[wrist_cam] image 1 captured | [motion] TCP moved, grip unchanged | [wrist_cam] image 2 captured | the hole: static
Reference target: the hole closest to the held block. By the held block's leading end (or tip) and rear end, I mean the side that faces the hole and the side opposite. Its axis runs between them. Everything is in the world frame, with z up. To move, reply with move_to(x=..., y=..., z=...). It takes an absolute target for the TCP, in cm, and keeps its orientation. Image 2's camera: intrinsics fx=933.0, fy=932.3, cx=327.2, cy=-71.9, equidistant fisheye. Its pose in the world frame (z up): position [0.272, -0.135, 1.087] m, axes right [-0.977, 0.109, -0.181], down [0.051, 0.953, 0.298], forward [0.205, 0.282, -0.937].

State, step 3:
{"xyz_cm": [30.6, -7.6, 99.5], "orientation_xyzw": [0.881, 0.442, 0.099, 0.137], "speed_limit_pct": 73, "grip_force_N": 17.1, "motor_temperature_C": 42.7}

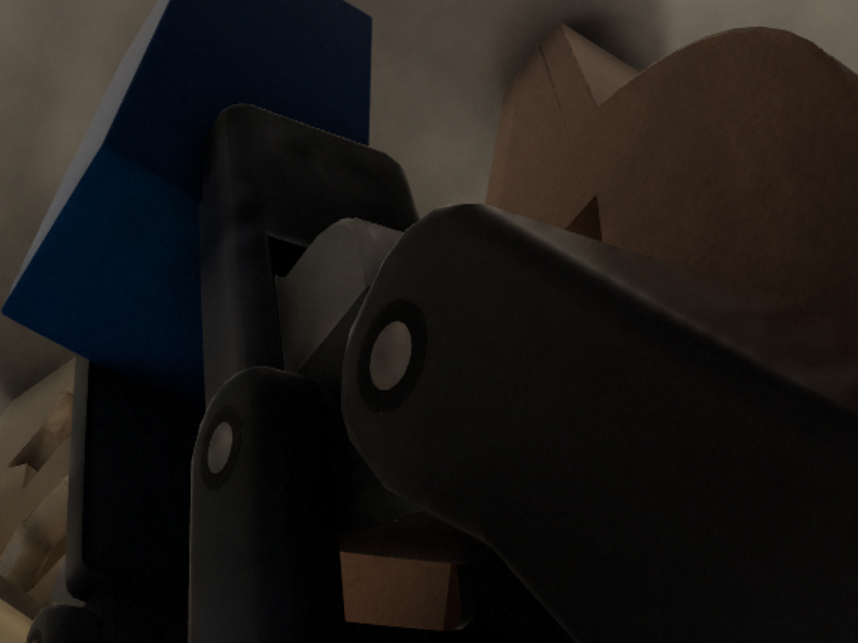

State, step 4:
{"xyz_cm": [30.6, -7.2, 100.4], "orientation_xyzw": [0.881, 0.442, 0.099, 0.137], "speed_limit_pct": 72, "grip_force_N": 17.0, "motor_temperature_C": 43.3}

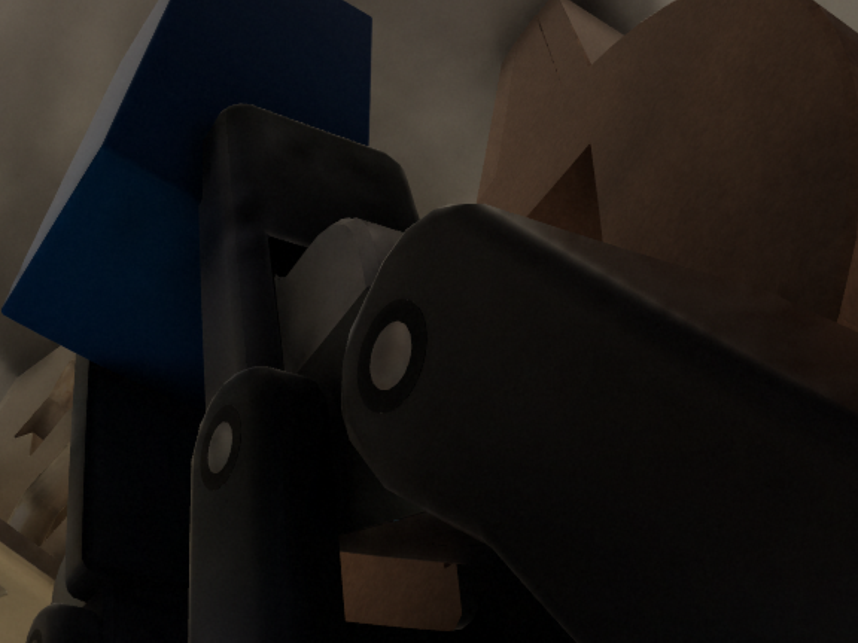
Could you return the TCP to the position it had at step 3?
move_to(x=30.6, y=-7.6, z=99.5)
